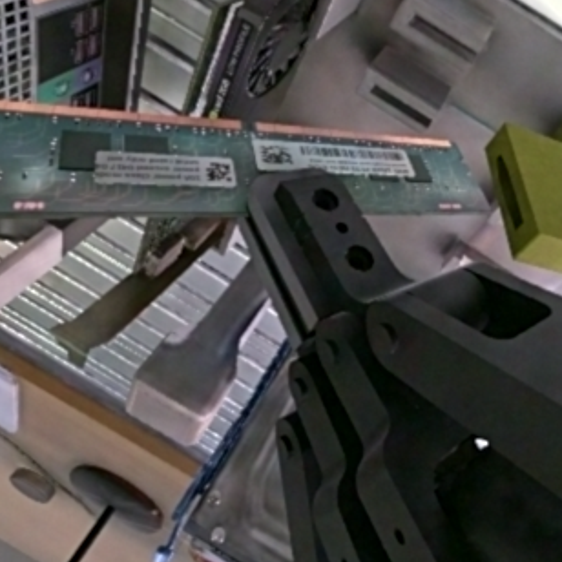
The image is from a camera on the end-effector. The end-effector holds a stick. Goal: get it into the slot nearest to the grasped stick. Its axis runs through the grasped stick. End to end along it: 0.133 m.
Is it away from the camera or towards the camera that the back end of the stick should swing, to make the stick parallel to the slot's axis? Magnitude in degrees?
13° away
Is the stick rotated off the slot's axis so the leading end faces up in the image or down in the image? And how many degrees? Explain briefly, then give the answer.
Leading end at (472, 176)
50 mm back along its center line: (335, 169)
If it were straight, that would be at (331, 129)
The difference has a component of 35.4 px down in the image
At about 3.45 px/mm, that's 35.4 / 3.45 = 10.3 mm
Its back end leans asin(10.3 / 50) = 12° that way, so its leading end points up in the image
Answer: 12° up
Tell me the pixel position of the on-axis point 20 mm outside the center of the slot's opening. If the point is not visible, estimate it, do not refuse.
(458, 173)
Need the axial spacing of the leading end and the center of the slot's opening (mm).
15.1
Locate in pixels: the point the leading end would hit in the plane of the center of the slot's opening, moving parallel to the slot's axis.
(509, 188)
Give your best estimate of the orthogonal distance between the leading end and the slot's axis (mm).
0.7
